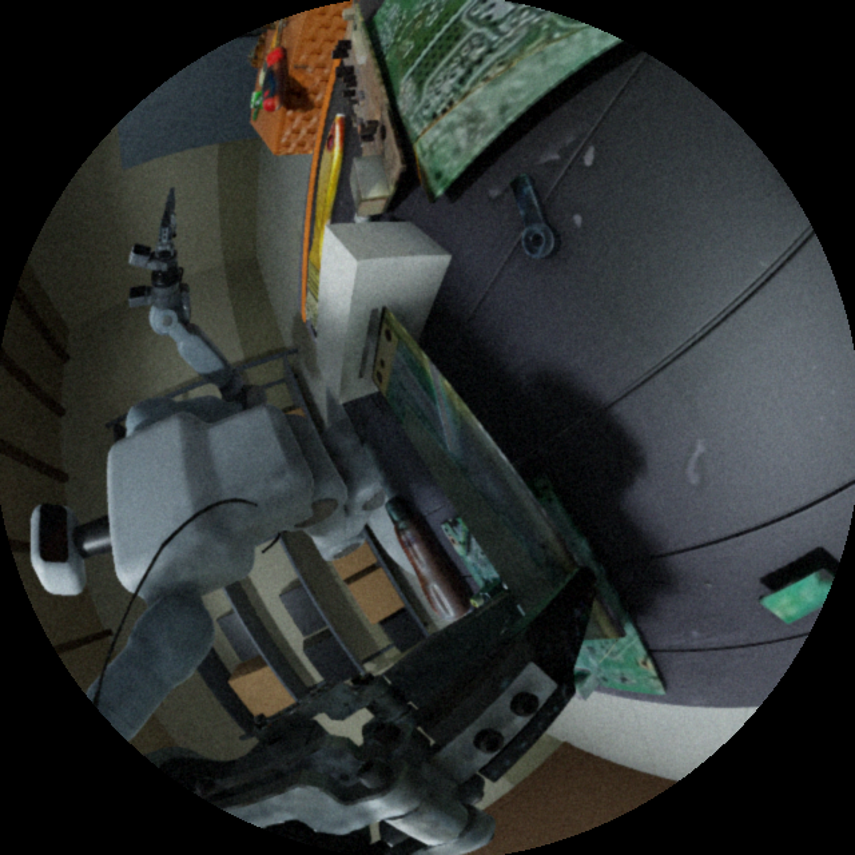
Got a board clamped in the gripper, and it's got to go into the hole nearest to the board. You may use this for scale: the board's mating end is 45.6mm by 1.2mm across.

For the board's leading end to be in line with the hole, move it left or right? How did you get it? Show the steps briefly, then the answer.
Leading end at (376,345), hole at (366,347)
Gap along the axis ≈ 2.4 mm
Pushed straight in, it lands at (374,341)
Its miss has a component of 9.6 px right
Scale that way ≈ 2.08 px/mm
Offset = 9.6 / 2.08 = 4.6 mm
So: left
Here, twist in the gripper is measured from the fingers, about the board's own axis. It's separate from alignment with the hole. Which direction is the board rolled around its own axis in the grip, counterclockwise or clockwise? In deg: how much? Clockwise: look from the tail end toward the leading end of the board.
counterclockwise, 1 deg
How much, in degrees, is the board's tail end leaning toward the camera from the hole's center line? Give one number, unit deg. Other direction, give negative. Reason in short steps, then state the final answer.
Leading end at (376,345)
50 mm back along its center line: (431,423)
If it were straight, that would be at (433,428)
The difference has a component of 4.2 px toward the camera
At about 0.72 px/mm, that's 4.2 / 0.72 = 5.8 mm
Its tail end leans asin(5.8 / 50) = 7° that way, so its leading end points away from the camera
So: 7
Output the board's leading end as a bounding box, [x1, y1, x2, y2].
[371, 304, 383, 378]
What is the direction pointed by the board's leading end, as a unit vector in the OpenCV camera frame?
[-0.52, -0.76, 0.40]
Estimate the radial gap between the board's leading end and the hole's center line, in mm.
4.6 mm
